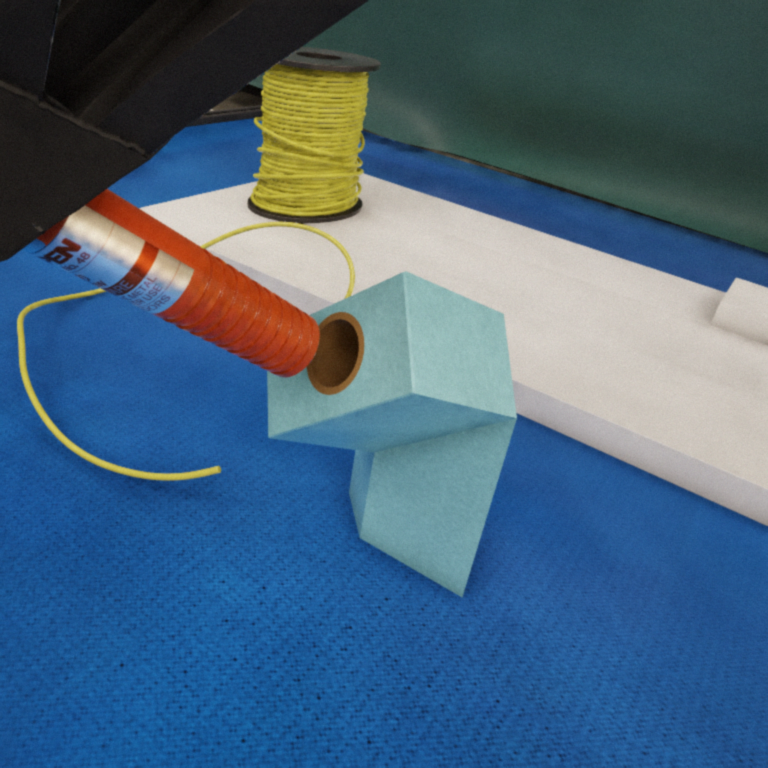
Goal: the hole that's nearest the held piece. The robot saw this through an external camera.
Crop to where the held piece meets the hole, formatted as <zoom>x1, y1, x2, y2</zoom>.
<zoom>10, 70, 460, 520</zoom>
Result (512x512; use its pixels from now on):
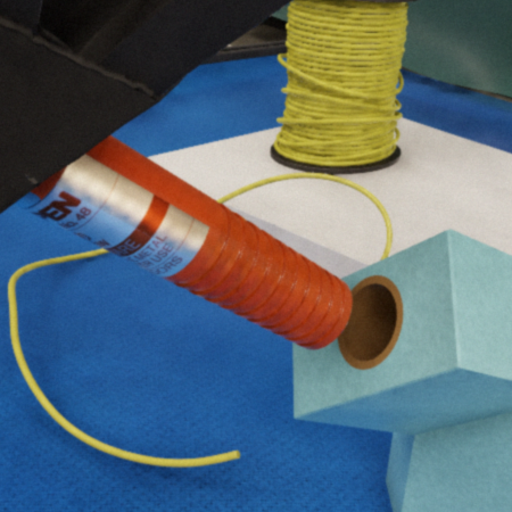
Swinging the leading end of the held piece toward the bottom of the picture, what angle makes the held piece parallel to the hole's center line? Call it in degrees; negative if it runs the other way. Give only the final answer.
-11
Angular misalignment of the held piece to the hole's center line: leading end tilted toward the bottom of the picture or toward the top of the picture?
Down
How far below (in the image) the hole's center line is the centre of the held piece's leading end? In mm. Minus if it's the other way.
1
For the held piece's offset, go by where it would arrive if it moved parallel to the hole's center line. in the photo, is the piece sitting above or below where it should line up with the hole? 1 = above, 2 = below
2
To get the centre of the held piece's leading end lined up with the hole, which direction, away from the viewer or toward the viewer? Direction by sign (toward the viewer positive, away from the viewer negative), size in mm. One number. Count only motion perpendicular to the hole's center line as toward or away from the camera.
2
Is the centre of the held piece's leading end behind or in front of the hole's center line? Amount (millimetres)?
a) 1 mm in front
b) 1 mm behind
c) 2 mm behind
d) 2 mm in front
c
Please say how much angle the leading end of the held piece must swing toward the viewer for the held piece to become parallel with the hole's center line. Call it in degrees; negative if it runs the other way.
4
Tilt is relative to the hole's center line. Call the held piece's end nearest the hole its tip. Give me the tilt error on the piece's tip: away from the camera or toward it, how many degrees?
Away from the camera, 4°
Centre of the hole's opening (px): [368, 322]
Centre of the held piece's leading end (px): [324, 314]
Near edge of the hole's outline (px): [394, 329]
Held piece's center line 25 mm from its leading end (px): [238, 266]
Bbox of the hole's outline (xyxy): [342, 283, 396, 361]
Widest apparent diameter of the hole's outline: 79 px
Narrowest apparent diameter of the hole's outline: 52 px
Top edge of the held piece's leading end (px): [339, 279]
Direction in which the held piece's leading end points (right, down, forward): [0.57, 0.33, 0.75]
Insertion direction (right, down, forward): [0.68, 0.17, 0.72]
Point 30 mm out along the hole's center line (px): [257, 292]
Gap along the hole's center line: 11 mm
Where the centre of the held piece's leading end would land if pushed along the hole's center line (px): [361, 324]
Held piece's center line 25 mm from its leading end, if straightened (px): [225, 288]
